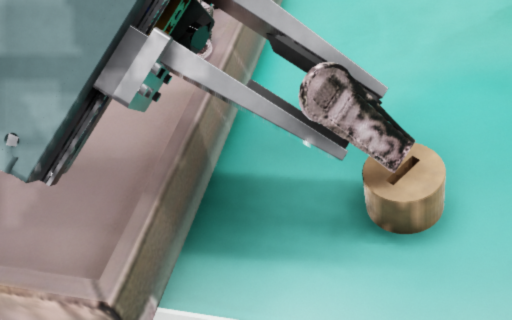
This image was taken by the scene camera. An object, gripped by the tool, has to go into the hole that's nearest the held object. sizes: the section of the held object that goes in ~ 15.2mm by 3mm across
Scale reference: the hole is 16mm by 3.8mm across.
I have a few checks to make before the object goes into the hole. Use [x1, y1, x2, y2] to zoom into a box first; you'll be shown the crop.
[280, 40, 490, 250]
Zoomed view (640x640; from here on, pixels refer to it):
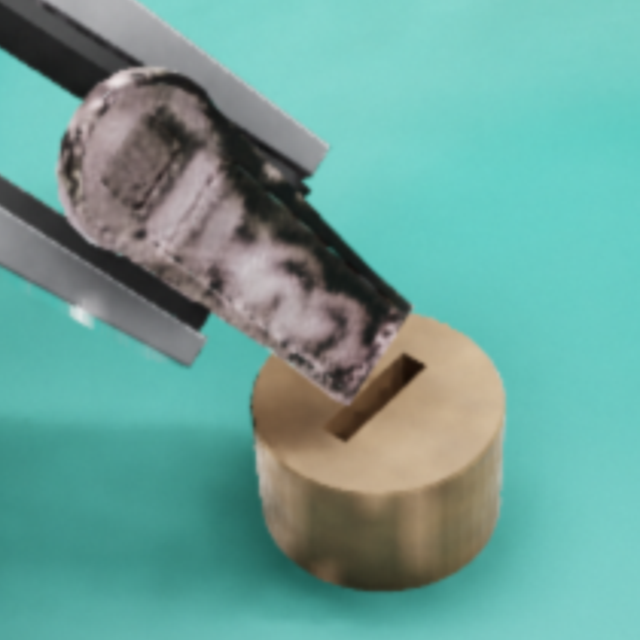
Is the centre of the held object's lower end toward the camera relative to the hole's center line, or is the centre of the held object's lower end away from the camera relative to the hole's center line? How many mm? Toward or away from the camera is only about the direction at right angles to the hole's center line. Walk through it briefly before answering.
Leading end at (374, 353), hole at (374, 396)
Gap along the axis ≈ 7.6 mm
Pushed straight in, it lands at (375, 393)
Its miss has a component of 3.1 px away from the camera
Scale that way ≈ 6.01 px/mm
Offset = 3.1 / 6.01 = 0.5 mm
So: away, 0.5 mm
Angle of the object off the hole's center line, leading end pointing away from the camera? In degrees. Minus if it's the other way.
10
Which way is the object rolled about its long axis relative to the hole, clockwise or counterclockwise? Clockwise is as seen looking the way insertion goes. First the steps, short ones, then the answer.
Across its leading end, its midline runs from (341, 403) to (407, 303)
Matched to the hole, that would run from (344, 404) to (404, 302)
So it's rolled about 3° clockwise
So: clockwise
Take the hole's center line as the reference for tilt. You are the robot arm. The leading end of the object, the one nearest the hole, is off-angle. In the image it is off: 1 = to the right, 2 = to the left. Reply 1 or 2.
1
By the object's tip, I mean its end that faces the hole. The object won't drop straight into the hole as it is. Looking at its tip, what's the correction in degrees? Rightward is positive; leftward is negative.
-30°
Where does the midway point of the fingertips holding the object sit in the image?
(227, 254)
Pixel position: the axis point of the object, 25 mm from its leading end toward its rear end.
(256, 256)
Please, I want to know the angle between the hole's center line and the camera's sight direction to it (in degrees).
41°
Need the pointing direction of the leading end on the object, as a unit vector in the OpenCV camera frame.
[0.70, 0.43, 0.57]
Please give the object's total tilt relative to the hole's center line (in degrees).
32°
